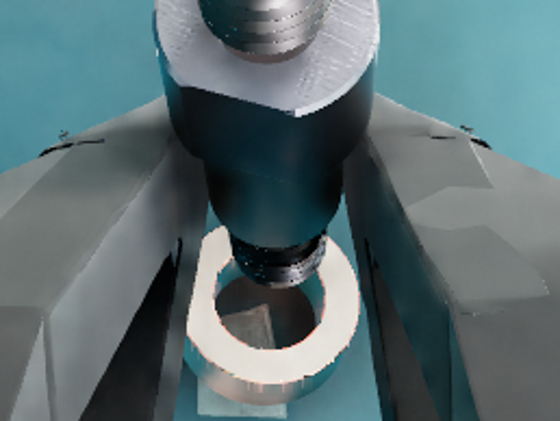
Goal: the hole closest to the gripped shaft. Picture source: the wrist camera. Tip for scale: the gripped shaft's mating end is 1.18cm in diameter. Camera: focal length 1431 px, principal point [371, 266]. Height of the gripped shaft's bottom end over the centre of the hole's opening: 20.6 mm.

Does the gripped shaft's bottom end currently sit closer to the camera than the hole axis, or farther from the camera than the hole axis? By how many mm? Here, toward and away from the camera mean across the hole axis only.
closer, 2.0 mm
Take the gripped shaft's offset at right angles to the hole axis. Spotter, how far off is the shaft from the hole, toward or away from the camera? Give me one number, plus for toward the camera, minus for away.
+2.0 mm
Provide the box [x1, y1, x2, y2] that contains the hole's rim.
[213, 245, 325, 349]
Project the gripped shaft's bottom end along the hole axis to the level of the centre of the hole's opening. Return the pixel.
[264, 309]
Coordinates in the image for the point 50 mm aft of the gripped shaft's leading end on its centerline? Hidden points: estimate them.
[268, 47]
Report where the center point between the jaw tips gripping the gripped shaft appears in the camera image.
[275, 125]
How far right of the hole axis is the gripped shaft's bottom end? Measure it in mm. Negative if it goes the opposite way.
-0.3
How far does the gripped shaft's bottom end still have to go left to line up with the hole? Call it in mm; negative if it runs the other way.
-0.3
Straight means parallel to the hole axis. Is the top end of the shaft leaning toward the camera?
Yes
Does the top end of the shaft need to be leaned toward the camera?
No
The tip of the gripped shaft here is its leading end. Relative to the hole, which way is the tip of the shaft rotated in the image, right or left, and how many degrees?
Right, 6.3 degrees
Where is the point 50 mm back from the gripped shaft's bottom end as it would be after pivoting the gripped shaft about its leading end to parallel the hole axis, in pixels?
[335, 30]
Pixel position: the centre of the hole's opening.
[269, 296]
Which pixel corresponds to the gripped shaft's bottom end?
[279, 249]
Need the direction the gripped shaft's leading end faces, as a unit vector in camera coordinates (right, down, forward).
[-0.04, 0.35, 0.93]
